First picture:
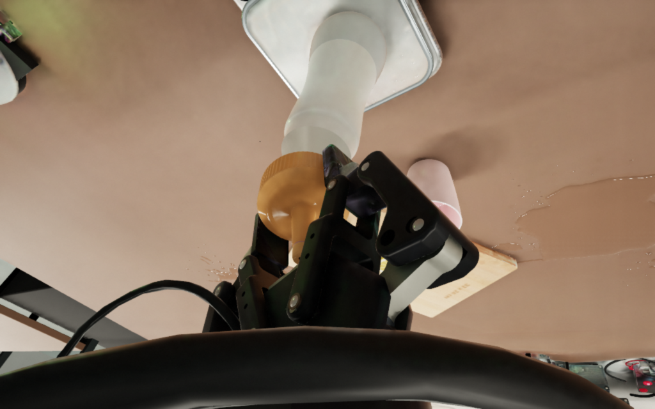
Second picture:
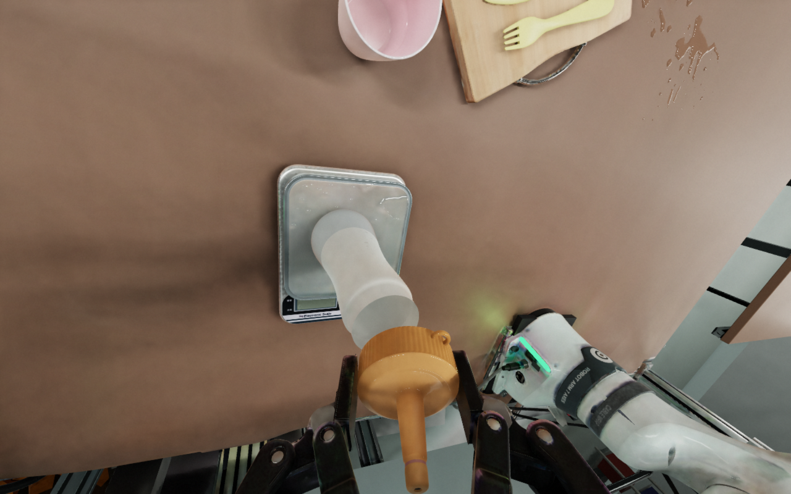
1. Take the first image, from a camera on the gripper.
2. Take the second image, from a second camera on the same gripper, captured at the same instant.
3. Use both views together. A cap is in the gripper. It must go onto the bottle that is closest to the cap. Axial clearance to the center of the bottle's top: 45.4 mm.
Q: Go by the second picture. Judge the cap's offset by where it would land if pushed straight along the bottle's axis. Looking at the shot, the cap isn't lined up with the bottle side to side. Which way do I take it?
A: Left
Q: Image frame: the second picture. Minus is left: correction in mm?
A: -1.1 mm
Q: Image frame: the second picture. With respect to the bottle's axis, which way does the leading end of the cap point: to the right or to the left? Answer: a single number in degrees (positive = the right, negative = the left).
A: 17
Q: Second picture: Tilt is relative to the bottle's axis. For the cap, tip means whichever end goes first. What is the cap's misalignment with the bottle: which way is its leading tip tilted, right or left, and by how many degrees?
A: Right, 17 degrees
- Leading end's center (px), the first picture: (304, 190)
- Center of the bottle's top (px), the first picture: (320, 142)
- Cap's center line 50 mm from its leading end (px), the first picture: (302, 246)
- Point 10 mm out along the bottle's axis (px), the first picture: (317, 152)
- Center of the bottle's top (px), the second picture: (380, 313)
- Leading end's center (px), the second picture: (406, 360)
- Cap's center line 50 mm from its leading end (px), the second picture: (415, 462)
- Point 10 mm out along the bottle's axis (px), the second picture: (384, 322)
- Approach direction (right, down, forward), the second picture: [-0.35, -0.41, 0.84]
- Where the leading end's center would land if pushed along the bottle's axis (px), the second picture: (381, 312)
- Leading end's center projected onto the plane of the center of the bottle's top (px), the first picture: (319, 143)
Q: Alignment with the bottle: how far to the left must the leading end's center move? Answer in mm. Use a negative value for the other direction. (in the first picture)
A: -0.1
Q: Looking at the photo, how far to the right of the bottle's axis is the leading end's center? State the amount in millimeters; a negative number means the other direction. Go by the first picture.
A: -0.1
